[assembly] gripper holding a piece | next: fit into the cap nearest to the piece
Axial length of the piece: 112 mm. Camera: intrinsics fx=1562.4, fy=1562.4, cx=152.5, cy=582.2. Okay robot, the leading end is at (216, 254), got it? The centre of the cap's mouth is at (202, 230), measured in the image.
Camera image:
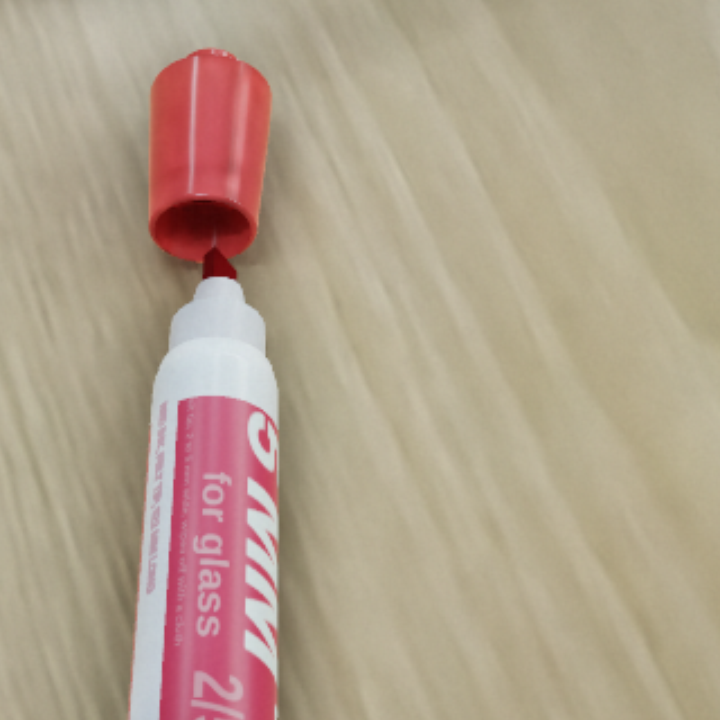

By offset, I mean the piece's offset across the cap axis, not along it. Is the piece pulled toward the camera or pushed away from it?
pushed

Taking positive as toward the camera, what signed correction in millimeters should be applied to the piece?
+2.8 mm

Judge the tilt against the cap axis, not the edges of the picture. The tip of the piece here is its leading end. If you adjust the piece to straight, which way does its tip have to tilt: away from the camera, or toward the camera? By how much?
Toward the camera, 6.2 degrees

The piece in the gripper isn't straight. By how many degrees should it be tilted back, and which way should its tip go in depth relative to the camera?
6.2°, tip toward the camera

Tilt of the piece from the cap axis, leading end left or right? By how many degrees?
left, 0.7°

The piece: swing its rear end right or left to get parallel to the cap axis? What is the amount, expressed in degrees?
left, 0.7°
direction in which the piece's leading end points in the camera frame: [0.05, -0.86, 0.51]
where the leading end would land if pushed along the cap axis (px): (216, 244)
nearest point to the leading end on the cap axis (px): (201, 241)
